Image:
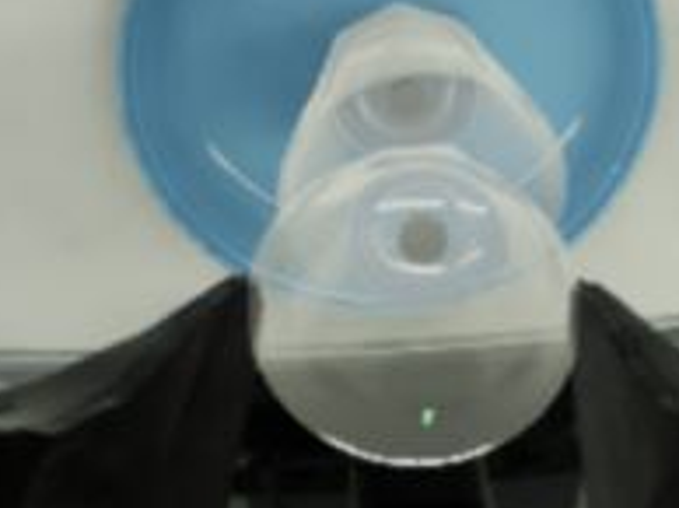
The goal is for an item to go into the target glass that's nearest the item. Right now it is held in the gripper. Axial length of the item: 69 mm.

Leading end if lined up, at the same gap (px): (428, 224)
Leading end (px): (425, 226)
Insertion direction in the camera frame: [-0.15, -0.47, 0.87]
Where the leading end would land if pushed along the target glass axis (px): (421, 203)
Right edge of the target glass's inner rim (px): (560, 179)
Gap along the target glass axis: 11.2 mm
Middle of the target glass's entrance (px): (424, 202)
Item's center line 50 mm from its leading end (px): (416, 289)
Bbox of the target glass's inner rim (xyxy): [285, 74, 559, 309]

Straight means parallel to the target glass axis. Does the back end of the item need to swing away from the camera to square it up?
Yes

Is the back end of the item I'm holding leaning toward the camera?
Yes.

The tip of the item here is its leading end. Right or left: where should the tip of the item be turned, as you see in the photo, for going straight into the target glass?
left

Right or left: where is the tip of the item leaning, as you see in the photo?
right
